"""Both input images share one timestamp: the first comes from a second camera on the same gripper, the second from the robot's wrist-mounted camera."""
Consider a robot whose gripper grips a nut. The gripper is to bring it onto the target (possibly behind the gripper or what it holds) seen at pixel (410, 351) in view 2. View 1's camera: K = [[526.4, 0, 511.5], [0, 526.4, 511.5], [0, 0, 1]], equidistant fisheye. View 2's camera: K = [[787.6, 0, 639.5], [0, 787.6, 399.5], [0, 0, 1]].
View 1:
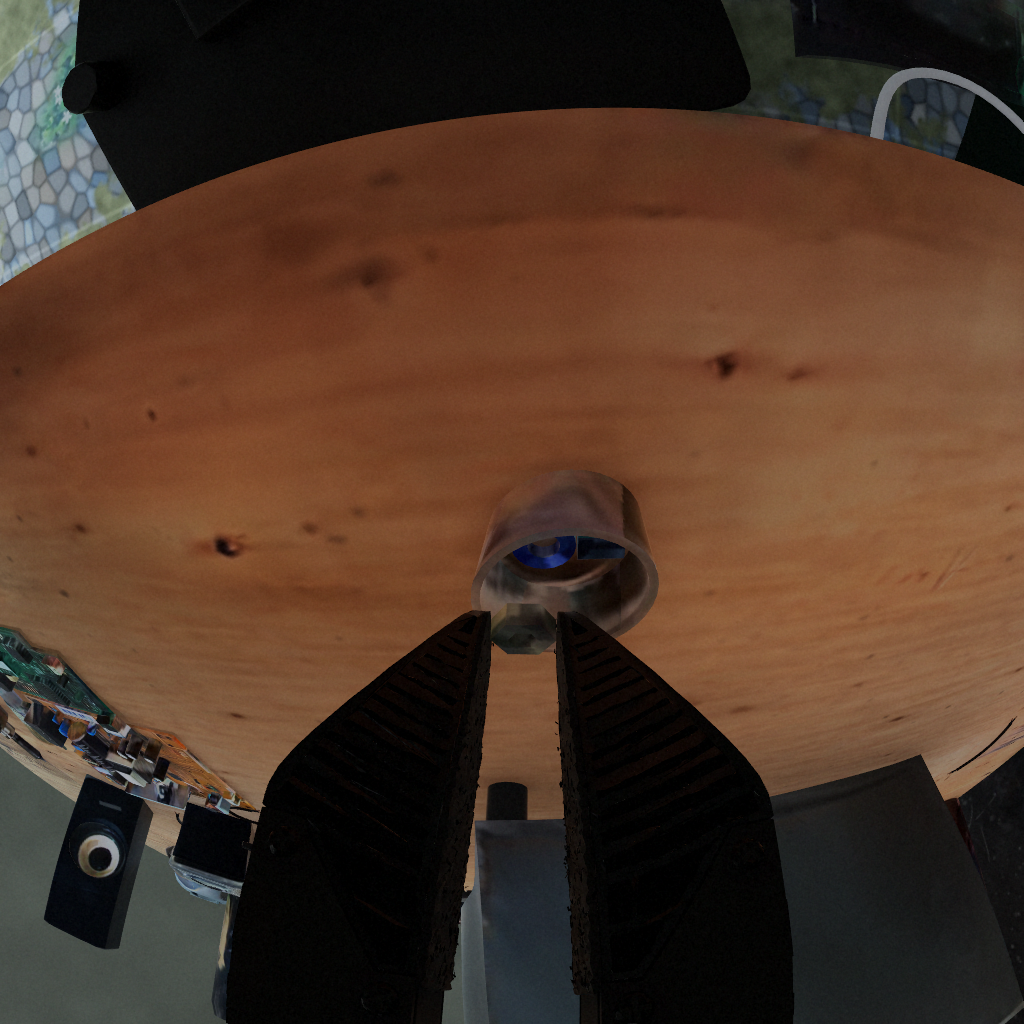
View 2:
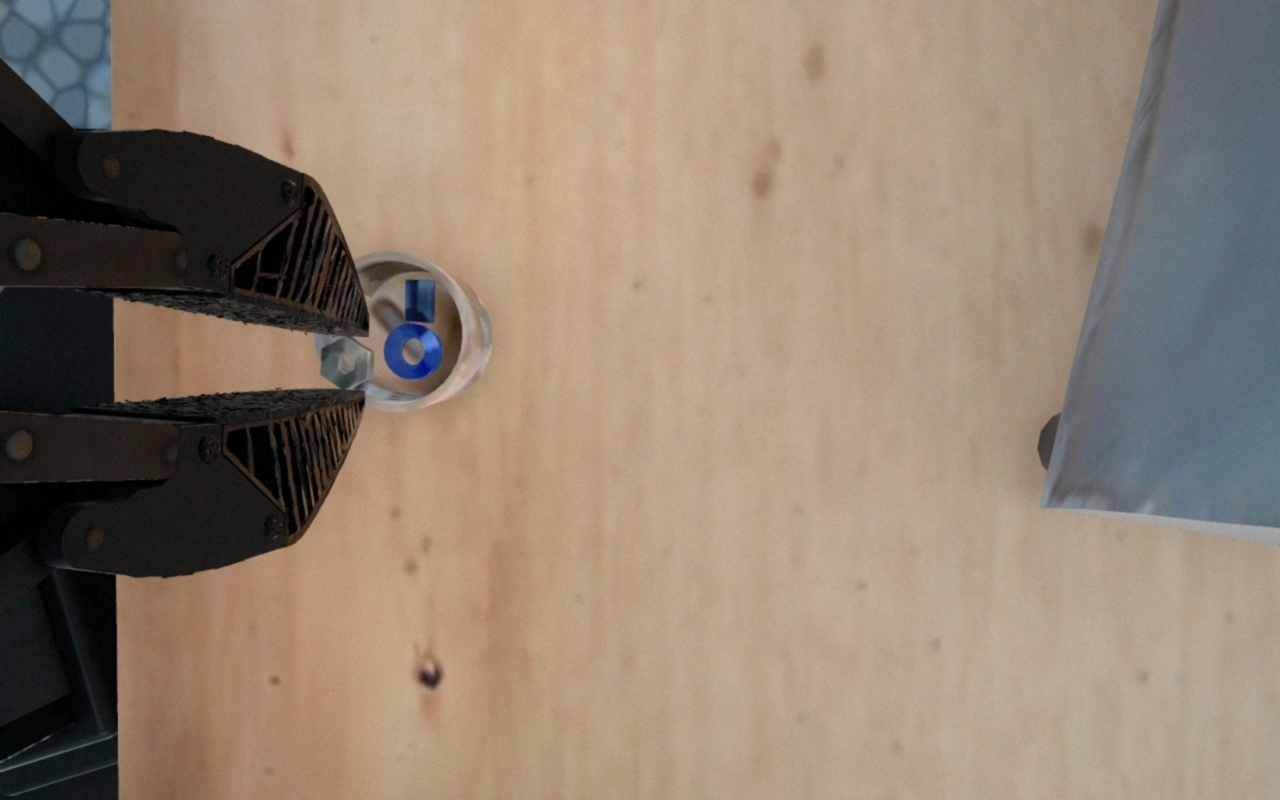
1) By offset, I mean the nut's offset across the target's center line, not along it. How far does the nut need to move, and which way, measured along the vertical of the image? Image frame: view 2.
5.1 mm toward the top
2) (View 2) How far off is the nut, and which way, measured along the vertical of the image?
5.1 mm toward the bottom
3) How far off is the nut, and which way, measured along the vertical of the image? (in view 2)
5.1 mm toward the bottom
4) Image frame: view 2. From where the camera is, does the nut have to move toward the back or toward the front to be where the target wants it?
front
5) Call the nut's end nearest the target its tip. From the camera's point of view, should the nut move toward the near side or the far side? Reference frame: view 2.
Toward the near side.
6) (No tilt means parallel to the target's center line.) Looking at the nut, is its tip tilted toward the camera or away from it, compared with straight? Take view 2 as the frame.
away
